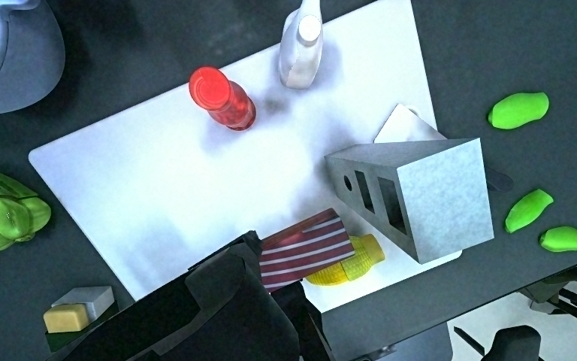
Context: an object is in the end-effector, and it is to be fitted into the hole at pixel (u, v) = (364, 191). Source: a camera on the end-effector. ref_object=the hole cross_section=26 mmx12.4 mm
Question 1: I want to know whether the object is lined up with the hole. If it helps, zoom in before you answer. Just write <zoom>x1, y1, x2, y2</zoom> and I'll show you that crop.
<zoom>200, 81, 480, 361</zoom>
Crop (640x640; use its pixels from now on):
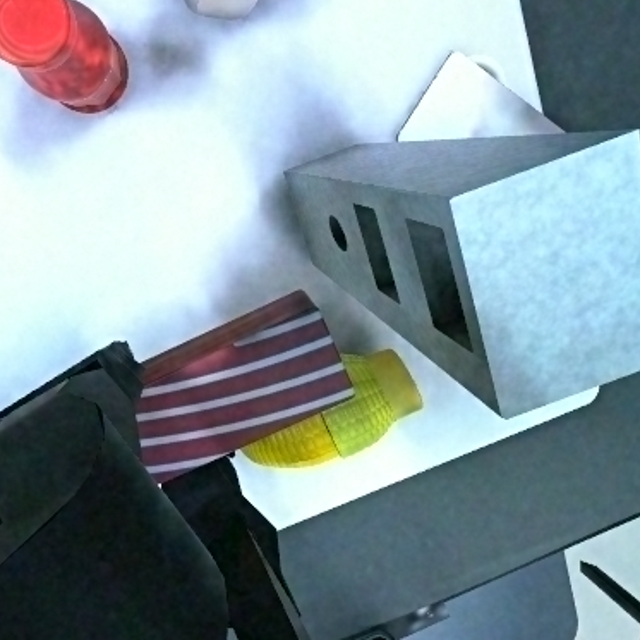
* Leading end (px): [329, 340]
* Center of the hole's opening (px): [376, 252]
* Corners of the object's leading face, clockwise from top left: [302, 286], [318, 304], [358, 397], [339, 369]
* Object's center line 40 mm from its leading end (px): [176, 409]
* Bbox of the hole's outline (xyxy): [352, 202, 401, 305]
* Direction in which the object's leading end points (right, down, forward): [0.90, -0.43, -0.05]
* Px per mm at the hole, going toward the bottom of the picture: 3.9
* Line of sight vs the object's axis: 84 degrees
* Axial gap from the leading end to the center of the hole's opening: 21.1 mm
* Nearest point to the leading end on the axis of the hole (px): [299, 280]
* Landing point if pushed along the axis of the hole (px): [414, 309]
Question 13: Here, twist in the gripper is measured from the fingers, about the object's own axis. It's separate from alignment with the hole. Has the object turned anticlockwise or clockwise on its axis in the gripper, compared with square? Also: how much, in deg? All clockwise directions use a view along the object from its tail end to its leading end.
0 degrees
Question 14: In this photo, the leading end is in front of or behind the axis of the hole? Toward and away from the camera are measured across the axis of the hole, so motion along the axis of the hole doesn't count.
In front
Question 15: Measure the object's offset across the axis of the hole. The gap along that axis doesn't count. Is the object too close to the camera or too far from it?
Too close
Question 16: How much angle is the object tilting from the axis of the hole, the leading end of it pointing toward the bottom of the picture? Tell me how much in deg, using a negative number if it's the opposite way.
-4
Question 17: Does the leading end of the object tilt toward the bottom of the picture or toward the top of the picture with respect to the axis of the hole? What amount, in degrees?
Up, 4 degrees
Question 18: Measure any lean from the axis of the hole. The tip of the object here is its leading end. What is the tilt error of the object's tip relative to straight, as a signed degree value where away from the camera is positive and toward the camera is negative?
-4°
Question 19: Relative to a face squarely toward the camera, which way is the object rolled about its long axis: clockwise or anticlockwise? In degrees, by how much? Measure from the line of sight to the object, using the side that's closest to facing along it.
Clockwise, 33 degrees
